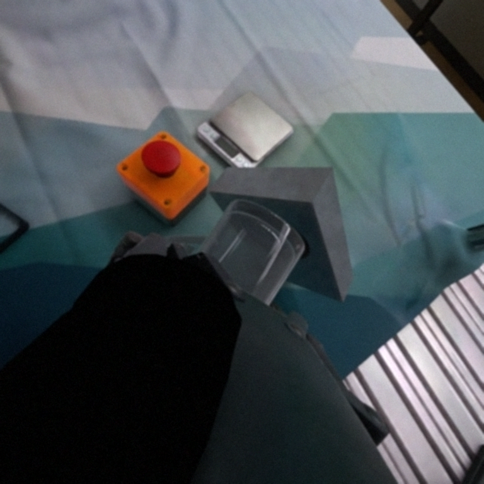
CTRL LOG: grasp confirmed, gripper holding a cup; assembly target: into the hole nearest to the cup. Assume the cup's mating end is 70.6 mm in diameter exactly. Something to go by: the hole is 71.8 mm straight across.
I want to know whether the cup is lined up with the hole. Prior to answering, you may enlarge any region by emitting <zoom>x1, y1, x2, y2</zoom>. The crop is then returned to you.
<zoom>180, 110, 370, 300</zoom>
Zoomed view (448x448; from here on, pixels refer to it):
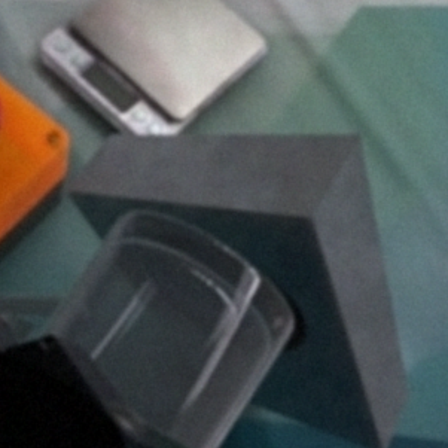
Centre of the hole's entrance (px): (218, 298)
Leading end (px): (203, 277)
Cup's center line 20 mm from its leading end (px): (172, 323)
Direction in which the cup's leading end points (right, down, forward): [0.55, -0.80, 0.22]
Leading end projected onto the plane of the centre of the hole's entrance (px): (212, 262)
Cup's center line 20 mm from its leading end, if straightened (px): (174, 322)
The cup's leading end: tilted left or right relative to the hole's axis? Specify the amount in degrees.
2 degrees right
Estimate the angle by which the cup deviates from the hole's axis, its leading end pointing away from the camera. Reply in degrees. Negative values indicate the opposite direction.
-7
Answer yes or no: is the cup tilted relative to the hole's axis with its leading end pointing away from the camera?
No
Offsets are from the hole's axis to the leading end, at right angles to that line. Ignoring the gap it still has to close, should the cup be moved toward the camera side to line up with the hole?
No
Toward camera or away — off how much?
22.1 mm toward the camera.
